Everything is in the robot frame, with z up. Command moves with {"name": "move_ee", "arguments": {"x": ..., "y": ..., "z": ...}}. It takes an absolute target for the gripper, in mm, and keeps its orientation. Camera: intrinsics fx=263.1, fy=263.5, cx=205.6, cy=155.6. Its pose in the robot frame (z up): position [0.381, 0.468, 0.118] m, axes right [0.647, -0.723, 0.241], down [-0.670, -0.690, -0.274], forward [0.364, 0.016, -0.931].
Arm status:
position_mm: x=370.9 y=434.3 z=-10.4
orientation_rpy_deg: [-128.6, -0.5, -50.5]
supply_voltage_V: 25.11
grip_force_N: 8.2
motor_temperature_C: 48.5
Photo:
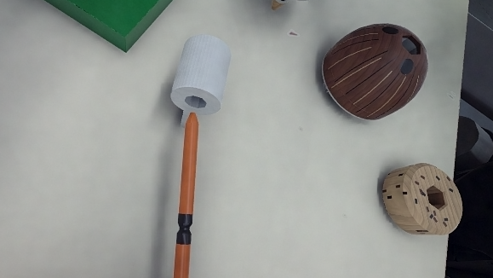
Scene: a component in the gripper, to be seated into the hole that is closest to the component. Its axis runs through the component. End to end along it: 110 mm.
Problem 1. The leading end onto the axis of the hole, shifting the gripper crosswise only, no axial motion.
{"name": "move_ee", "arguments": {"x": 371.2, "y": 433.7, "z": -16.7}}
